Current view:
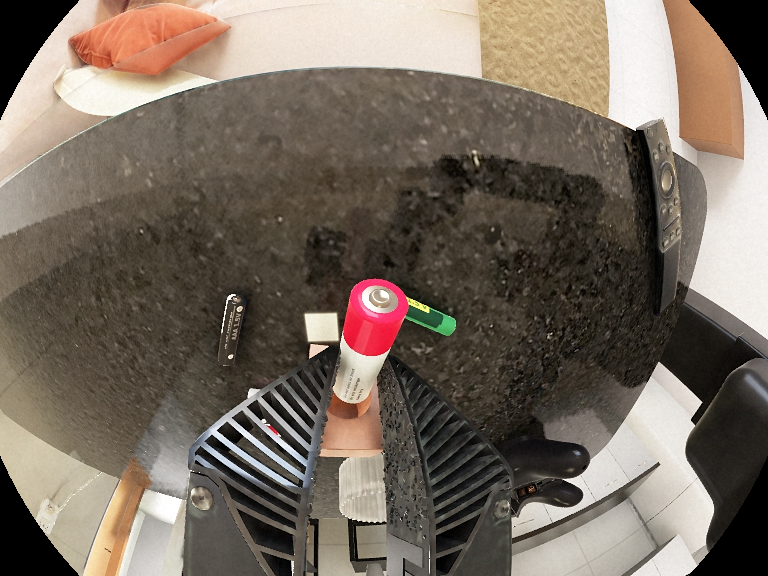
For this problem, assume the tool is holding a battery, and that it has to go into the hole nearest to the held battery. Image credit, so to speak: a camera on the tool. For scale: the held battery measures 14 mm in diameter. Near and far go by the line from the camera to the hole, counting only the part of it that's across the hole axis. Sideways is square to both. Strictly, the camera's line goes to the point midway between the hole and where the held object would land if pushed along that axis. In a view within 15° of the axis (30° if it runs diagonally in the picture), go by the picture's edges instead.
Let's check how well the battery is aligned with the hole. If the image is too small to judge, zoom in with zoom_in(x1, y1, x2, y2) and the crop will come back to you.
zoom_in(230, 290, 420, 480)
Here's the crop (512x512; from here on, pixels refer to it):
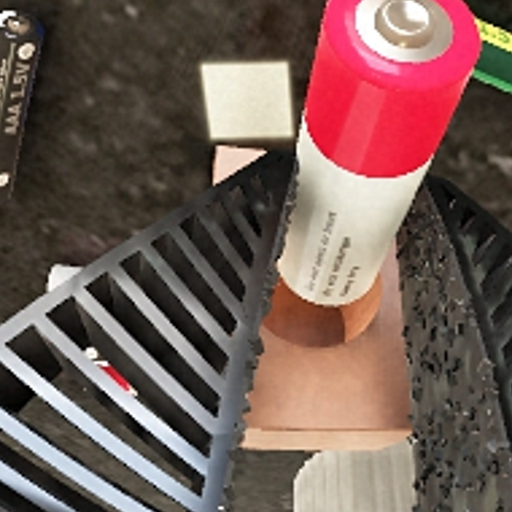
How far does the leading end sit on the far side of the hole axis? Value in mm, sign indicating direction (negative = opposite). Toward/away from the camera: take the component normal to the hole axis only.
2.3
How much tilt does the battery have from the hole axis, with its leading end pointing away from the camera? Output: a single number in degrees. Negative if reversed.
-5
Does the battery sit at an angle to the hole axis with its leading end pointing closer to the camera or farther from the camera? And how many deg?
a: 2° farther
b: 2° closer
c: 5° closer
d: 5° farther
c
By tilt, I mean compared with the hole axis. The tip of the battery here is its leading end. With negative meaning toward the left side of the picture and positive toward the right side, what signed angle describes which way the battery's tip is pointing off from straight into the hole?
+3°
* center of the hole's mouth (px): [313, 281]
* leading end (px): [327, 259]
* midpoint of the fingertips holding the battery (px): [359, 140]
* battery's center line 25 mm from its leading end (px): [358, 167]
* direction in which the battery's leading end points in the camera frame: [-0.22, 0.69, 0.69]
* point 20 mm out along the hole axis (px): [337, 233]
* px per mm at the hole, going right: 7.1
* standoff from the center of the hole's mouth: 4.3 mm
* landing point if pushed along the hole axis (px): [323, 269]
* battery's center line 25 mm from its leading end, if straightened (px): [363, 188]
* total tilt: 6°
